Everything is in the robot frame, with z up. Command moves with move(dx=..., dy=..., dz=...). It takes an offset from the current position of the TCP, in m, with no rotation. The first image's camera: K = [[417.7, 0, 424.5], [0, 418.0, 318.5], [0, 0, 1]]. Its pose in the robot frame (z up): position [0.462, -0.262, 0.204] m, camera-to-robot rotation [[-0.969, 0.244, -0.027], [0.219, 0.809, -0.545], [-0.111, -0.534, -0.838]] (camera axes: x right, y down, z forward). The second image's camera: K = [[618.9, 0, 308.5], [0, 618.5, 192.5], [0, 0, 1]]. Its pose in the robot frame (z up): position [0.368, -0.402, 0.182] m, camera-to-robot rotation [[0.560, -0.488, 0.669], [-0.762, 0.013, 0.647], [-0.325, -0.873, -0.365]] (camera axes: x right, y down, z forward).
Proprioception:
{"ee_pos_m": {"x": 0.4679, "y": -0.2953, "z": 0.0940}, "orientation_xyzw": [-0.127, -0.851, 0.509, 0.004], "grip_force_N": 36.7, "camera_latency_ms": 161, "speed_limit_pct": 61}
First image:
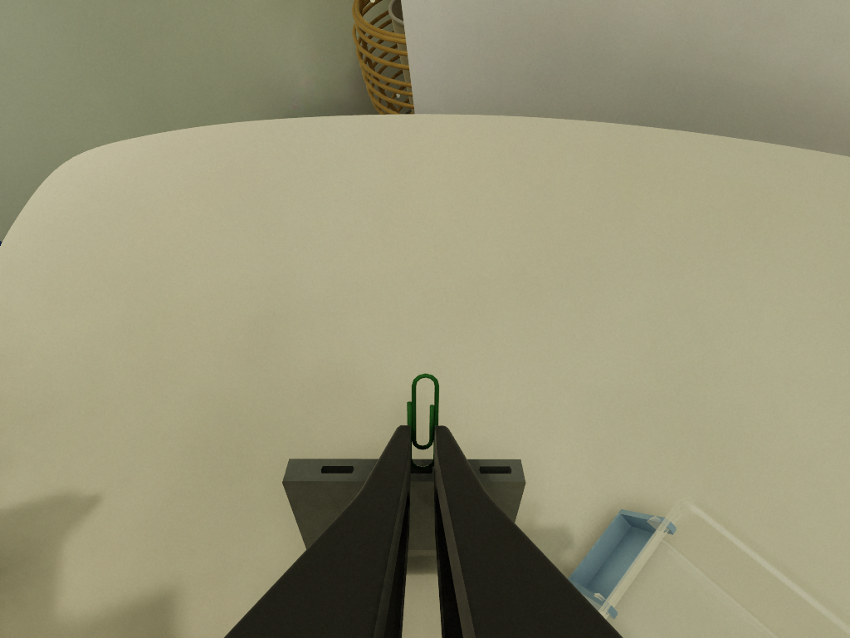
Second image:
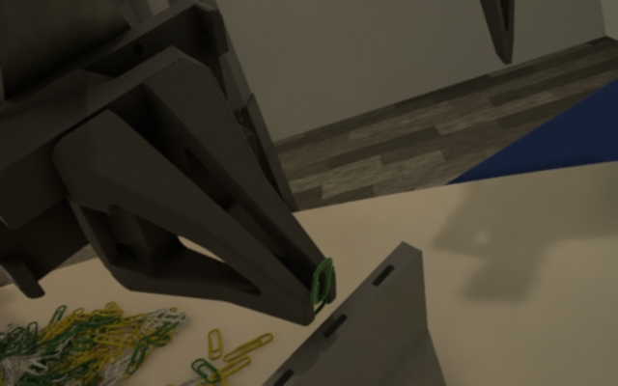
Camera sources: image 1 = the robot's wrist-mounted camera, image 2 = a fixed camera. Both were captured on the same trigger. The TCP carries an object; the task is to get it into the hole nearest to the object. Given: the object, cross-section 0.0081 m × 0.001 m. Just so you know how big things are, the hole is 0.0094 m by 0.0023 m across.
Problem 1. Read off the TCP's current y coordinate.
-0.2953
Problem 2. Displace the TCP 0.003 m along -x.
move(dx=-0.0030, dy=0.0000, dz=0.0000)
